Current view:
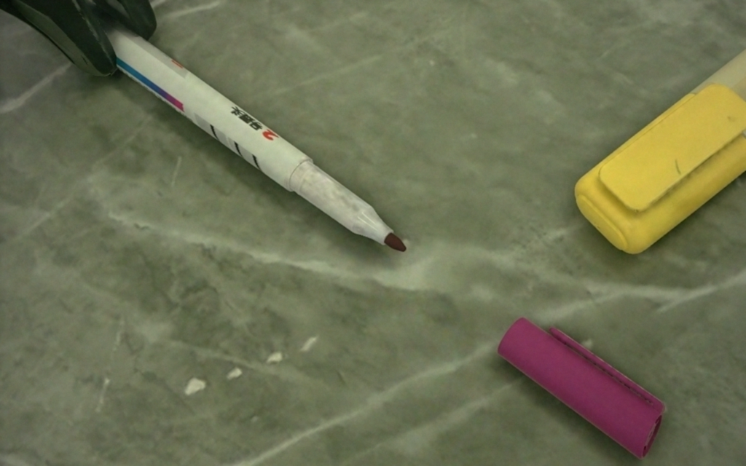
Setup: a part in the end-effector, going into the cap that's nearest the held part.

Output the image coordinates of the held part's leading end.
(405, 250)
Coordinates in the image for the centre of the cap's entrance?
(510, 335)
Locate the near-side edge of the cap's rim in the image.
(506, 332)
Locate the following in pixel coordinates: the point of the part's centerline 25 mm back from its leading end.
(329, 196)
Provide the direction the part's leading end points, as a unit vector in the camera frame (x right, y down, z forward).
[0.76, 0.54, -0.37]
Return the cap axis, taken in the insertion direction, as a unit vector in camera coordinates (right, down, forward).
[0.76, 0.54, -0.36]
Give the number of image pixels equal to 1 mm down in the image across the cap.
4.2
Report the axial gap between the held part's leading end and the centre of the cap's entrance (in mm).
33.7
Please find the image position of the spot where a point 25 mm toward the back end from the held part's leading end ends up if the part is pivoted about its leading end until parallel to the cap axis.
(329, 196)
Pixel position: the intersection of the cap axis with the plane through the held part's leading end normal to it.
(402, 257)
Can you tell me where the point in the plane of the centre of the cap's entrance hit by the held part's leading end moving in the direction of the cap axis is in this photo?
(514, 327)
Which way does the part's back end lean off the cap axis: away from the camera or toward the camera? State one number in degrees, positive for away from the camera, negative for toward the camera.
0
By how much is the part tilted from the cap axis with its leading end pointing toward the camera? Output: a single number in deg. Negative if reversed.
0
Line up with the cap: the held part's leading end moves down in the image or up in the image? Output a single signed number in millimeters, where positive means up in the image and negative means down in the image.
-2.0
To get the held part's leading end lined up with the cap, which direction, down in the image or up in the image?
Down
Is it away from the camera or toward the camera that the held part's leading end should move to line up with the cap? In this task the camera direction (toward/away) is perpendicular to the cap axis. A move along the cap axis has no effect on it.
Away
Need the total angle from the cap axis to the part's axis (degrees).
0
